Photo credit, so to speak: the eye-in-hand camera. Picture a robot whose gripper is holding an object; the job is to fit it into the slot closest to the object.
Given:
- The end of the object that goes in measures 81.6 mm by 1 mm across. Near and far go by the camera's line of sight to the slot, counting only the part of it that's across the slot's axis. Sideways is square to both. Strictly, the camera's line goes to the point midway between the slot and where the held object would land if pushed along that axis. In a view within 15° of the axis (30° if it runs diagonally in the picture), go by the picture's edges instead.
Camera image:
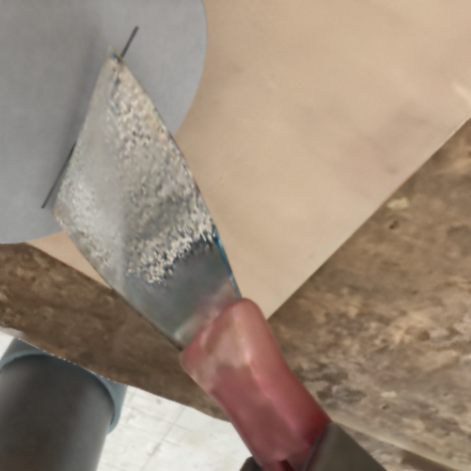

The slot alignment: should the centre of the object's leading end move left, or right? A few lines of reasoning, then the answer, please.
Leading end at (76, 143), slot at (83, 129)
Gap along the axis ≈ 3.1 mm
Pushed straight in, it lands at (71, 138)
Its miss has a component of 15.0 px left
Scale that way ≈ 2.59 px/mm
Offset = 15.0 / 2.59 = 5.8 mm
So: right
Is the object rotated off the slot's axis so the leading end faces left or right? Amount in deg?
5° right
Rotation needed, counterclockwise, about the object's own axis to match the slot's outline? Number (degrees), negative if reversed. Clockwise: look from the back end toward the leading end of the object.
-14
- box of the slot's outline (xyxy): [43, 26, 137, 208]
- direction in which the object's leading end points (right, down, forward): [-0.54, -0.78, 0.32]
